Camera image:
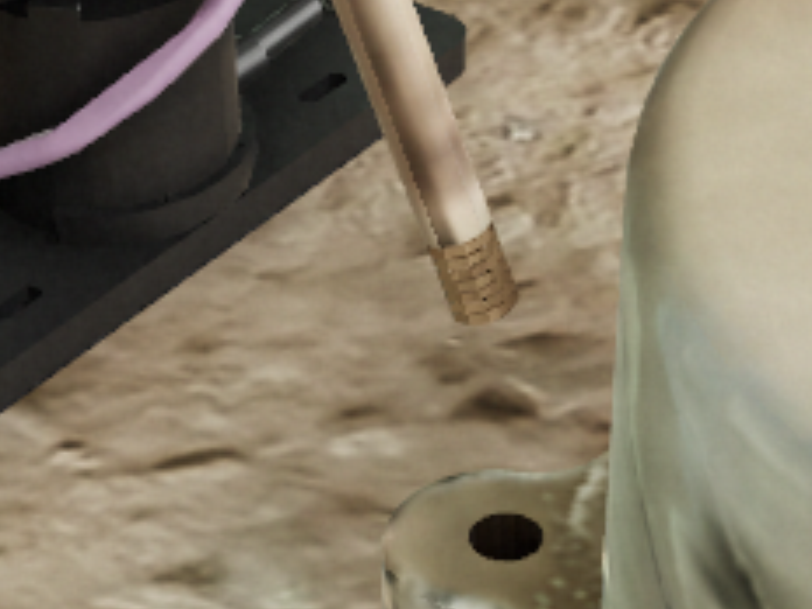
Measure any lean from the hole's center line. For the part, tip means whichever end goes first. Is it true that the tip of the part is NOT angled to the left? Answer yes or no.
yes
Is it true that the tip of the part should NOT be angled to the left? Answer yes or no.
no
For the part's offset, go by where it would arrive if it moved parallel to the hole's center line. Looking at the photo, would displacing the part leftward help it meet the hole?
No
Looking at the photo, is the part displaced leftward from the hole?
Yes
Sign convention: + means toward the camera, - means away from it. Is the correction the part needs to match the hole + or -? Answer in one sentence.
The correction is +.
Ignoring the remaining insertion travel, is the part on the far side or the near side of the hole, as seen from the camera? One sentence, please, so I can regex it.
It is on the far side.
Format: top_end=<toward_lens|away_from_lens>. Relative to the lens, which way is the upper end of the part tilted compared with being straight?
top_end=away_from_lens
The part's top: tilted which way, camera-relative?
Away from the camera.
